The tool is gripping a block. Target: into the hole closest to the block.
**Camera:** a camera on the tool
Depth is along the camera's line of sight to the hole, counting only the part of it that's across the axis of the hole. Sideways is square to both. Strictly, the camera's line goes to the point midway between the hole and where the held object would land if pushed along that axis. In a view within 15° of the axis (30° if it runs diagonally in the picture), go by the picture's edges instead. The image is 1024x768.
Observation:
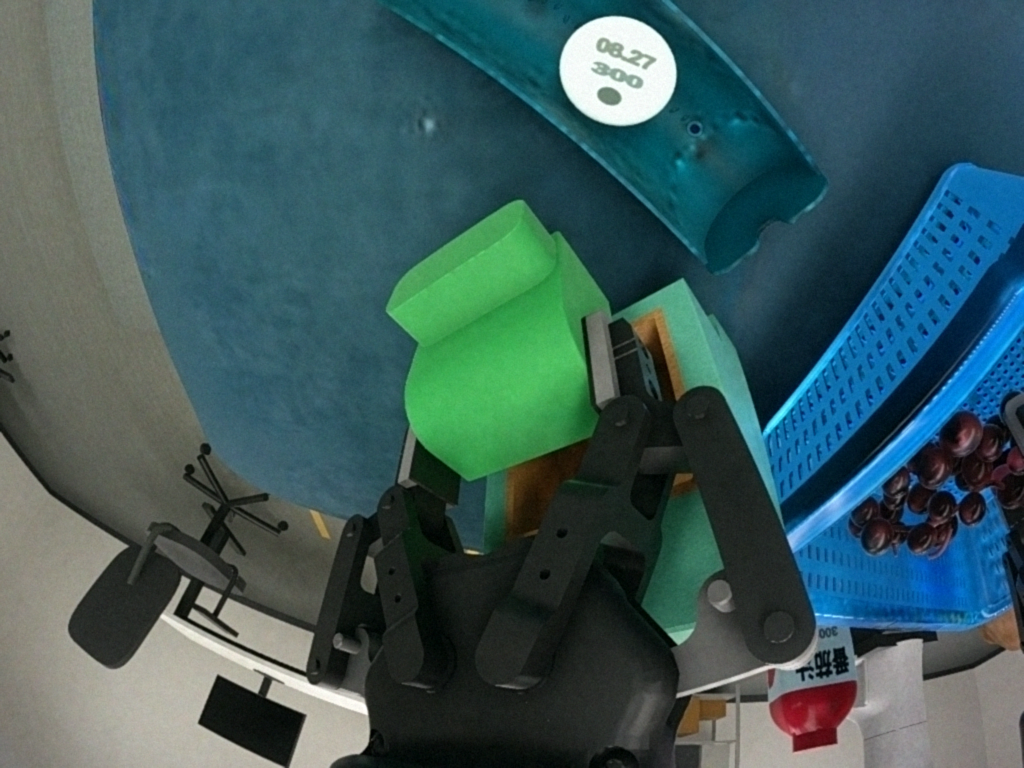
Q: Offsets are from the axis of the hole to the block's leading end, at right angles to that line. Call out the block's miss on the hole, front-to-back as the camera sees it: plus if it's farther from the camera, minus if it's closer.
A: +19 mm
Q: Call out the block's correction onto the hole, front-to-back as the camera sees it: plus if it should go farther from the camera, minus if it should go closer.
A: -19 mm
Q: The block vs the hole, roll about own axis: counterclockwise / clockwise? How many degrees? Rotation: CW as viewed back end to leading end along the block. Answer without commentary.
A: Counterclockwise, 1 deg
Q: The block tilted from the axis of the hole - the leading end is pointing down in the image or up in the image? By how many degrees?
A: Down, 6 deg
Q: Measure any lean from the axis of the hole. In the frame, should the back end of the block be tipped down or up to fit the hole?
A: down
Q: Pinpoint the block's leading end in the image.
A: (542, 386)
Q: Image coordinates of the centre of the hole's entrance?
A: (587, 424)
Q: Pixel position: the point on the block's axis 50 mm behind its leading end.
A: (455, 293)
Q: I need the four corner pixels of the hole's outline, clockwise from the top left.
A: (516, 388), (654, 317), (693, 478), (512, 536)
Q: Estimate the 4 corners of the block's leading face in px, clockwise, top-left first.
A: (484, 363), (608, 301), (628, 421), (467, 481)
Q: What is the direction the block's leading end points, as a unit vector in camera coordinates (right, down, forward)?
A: [0.58, 0.60, 0.55]
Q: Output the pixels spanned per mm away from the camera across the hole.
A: 2.0
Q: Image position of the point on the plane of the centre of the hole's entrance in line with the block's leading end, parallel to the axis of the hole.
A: (561, 402)
